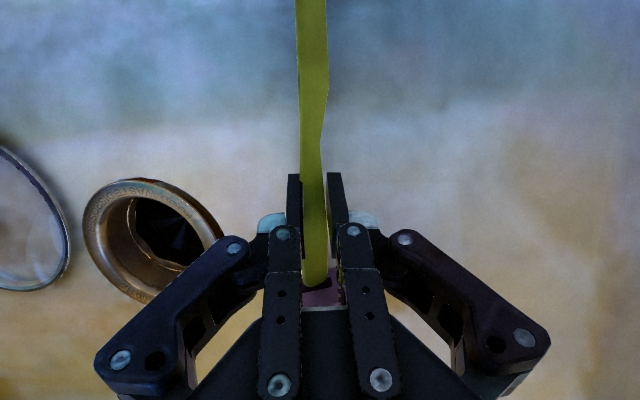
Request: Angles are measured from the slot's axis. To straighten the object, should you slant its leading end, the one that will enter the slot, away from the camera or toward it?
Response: away
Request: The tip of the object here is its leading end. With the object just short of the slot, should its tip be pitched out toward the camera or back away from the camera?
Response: Back away from the camera
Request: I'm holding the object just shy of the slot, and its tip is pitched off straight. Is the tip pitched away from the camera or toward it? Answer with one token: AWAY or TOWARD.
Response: TOWARD
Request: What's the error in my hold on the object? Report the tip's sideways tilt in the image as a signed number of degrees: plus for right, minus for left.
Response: -8°
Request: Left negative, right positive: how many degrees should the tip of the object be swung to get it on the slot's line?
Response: 8°
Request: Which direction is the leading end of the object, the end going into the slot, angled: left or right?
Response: left
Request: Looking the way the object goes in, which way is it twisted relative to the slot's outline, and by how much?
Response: Counterclockwise, 20°
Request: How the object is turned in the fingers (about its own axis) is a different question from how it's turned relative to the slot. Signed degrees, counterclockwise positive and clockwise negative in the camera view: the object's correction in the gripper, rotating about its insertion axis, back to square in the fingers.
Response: -25°
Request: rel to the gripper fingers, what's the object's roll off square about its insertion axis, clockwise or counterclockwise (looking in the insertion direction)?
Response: counterclockwise
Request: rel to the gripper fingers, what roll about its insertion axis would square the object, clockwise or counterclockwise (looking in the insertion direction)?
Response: clockwise
